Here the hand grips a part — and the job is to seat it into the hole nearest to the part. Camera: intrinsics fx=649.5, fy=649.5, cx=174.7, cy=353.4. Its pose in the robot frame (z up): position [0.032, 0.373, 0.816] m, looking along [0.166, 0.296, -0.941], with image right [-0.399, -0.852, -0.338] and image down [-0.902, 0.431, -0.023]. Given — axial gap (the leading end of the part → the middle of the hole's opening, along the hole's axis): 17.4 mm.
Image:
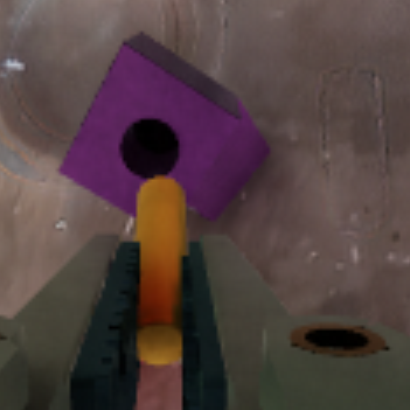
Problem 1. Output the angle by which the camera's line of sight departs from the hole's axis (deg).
13

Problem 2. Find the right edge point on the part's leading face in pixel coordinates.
(181, 190)

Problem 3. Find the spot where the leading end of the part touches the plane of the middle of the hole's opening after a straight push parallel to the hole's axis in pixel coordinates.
(167, 169)

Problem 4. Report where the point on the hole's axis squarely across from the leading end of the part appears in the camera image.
(141, 168)

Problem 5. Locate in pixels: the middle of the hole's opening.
(150, 149)

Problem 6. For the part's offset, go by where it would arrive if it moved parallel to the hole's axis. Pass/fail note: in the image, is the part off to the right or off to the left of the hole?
Off to the right

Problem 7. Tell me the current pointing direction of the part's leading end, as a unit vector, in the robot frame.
[0.75, -0.08, -0.65]

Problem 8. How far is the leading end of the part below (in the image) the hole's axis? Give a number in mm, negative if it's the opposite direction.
4

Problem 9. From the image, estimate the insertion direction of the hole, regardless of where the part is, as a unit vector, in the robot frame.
[0.56, 0.00, -0.83]

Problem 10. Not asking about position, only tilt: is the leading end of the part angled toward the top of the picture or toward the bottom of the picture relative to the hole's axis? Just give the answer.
Up

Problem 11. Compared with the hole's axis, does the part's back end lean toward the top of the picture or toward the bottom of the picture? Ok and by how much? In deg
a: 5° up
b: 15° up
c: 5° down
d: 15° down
d

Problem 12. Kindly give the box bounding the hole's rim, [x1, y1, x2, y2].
[120, 118, 179, 179]

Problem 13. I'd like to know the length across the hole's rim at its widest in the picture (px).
62

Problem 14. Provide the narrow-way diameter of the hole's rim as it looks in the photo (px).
59

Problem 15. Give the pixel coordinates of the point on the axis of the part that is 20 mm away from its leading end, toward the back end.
(160, 251)

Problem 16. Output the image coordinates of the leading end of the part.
(161, 191)

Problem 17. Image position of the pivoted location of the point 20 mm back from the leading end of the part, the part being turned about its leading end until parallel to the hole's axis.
(152, 222)

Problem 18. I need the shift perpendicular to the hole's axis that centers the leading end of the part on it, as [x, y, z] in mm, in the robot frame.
[4.7, 1.0, 3.2]
